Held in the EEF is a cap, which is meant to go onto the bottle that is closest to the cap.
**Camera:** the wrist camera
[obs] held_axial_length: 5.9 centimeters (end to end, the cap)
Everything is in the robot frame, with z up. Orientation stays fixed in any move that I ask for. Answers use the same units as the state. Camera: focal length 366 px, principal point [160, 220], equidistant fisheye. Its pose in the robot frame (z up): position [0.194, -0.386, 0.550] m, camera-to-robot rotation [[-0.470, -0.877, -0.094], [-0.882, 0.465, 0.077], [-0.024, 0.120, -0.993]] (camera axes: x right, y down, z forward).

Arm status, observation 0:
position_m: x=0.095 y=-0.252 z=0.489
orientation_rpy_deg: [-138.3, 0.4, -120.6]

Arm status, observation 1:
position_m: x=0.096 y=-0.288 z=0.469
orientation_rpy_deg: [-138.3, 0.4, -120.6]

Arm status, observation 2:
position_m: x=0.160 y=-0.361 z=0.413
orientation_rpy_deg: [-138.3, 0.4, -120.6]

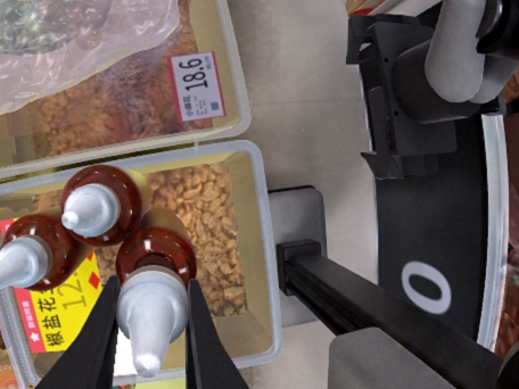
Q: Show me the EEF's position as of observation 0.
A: x=0.095 y=-0.252 z=0.489

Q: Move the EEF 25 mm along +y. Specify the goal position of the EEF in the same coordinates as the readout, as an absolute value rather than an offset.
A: x=0.160 y=-0.336 z=0.413

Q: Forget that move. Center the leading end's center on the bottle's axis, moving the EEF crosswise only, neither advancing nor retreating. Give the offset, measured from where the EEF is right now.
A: x=-0.004 y=0.004 z=0.000
